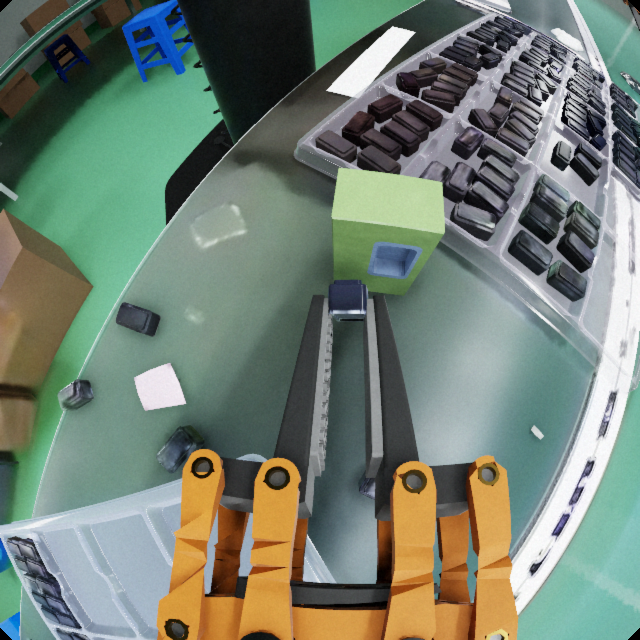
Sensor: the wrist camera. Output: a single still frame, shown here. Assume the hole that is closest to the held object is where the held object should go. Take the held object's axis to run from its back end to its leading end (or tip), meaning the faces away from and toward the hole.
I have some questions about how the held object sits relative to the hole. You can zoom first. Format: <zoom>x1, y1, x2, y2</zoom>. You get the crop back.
<zoom>220, 150, 450, 380</zoom>
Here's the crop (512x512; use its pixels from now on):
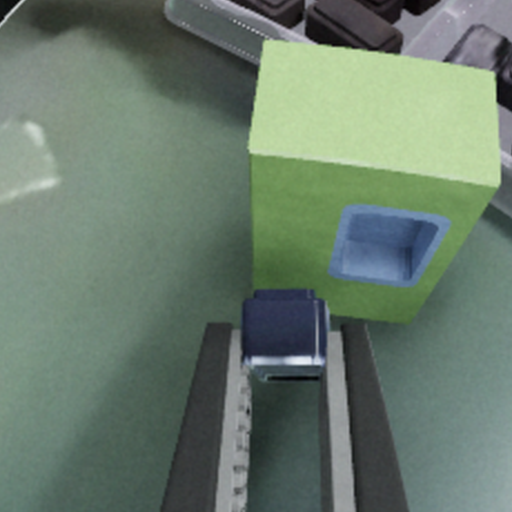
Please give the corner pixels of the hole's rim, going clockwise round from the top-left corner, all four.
(352, 210), (441, 223), (409, 282), (335, 273)
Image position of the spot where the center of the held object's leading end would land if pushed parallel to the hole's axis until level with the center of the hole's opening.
(297, 239)
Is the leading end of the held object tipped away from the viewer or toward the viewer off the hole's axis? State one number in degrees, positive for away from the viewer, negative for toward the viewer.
-7.3
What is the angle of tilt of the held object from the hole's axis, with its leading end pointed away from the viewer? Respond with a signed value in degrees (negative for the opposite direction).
-7.3
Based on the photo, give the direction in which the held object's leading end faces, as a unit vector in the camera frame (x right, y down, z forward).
[0.02, -0.99, 0.11]
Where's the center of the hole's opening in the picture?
(383, 250)
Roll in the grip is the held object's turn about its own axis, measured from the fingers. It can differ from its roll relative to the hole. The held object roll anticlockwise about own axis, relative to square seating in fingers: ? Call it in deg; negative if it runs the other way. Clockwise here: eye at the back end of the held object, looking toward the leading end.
6.2
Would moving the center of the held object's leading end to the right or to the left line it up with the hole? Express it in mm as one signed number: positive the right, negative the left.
17
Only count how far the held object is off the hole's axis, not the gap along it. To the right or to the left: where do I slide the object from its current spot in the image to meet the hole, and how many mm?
To the right, 17 mm
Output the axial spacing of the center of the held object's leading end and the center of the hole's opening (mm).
13 mm
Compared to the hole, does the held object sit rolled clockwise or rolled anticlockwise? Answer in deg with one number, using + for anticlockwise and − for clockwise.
7.3
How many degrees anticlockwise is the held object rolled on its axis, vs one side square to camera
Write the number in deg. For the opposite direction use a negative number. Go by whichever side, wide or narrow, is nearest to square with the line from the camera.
5.4
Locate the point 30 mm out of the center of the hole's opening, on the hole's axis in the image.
(372, 402)
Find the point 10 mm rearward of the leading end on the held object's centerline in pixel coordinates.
(289, 356)
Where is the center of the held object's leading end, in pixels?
(289, 303)
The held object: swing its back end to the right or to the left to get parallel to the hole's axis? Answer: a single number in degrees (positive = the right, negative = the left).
-5.7
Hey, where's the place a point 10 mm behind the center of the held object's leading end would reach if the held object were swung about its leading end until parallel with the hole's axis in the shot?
(283, 355)
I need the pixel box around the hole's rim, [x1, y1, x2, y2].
[335, 210, 441, 282]
